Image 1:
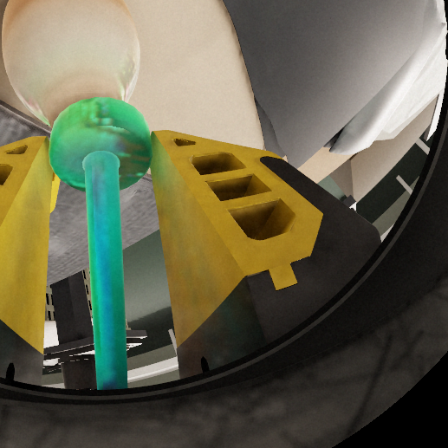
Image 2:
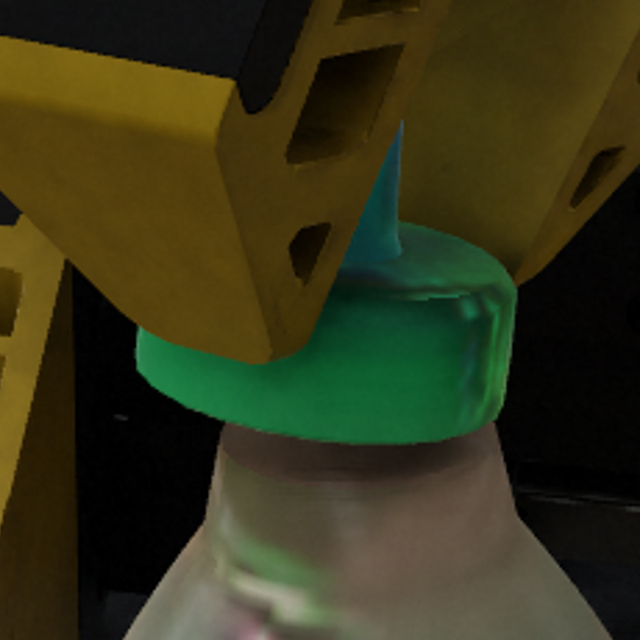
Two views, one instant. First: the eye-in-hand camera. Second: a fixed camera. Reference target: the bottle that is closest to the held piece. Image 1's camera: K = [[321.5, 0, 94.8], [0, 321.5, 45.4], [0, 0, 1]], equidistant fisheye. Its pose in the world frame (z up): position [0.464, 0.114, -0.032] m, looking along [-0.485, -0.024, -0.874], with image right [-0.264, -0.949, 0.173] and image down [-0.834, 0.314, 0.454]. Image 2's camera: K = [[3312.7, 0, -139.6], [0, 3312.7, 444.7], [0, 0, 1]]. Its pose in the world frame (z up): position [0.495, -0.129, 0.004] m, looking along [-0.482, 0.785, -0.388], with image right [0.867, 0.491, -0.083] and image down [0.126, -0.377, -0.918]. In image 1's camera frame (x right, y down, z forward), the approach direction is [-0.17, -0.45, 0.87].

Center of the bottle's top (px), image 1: (88, 123)
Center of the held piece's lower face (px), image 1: (100, 136)
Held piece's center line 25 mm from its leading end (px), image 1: (102, 195)
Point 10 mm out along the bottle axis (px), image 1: (93, 144)
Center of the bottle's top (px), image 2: (357, 433)
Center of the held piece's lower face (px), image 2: (316, 387)
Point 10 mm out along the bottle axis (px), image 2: (354, 326)
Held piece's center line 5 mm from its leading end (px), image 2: (324, 332)
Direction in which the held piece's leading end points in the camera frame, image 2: [-0.09, 0.94, 0.32]
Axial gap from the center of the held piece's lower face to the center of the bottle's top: 0.0050 m
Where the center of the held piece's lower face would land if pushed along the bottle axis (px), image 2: (318, 440)
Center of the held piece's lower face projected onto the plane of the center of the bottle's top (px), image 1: (97, 126)
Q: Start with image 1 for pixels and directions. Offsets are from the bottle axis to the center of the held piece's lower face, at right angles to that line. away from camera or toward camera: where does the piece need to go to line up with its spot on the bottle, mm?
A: toward camera, 2.4 mm
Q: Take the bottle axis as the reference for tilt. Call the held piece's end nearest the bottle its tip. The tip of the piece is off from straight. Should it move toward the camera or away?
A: toward
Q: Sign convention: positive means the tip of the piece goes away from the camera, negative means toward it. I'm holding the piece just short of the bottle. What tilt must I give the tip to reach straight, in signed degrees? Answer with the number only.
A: -6
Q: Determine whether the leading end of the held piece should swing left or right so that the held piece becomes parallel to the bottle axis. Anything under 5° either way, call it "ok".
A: Left
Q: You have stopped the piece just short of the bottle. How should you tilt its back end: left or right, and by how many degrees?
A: Right, 9°
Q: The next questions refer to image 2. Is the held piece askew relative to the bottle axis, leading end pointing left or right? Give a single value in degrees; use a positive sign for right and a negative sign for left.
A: -9
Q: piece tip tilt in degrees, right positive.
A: -9
